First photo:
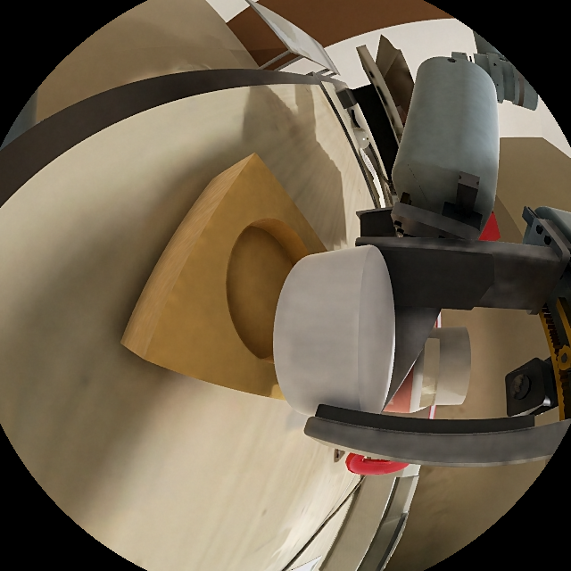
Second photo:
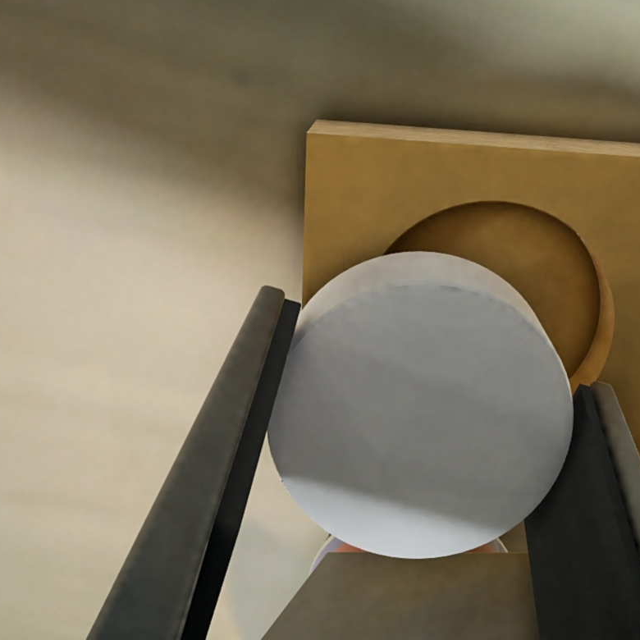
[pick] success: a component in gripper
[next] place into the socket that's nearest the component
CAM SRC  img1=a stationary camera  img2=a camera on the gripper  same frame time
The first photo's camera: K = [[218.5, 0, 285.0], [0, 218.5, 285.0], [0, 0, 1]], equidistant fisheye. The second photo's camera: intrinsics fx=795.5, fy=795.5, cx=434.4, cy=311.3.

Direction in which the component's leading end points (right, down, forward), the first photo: [-0.81, 0.09, 0.58]
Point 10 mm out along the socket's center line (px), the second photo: (493,345)
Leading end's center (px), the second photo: (417,383)
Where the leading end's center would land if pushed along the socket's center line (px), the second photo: (413,351)
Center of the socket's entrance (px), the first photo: (283,289)
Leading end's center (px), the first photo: (324,335)
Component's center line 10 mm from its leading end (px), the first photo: (353,335)
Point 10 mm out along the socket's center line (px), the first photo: (306,287)
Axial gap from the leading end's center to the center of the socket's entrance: 17 mm
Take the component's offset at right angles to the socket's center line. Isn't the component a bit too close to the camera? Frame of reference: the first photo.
Yes
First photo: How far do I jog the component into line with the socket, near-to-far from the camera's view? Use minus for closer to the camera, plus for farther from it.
+1 mm
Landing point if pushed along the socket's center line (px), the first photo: (282,333)
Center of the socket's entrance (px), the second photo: (487,328)
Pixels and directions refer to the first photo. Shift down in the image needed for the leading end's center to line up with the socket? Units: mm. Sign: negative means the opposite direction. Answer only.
-16
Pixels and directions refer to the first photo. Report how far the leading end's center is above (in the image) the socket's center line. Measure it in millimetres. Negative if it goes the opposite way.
-16
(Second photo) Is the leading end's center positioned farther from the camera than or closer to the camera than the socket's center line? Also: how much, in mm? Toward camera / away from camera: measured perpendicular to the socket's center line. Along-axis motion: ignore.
1 mm farther
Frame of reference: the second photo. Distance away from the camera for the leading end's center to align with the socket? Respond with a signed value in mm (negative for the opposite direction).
-1
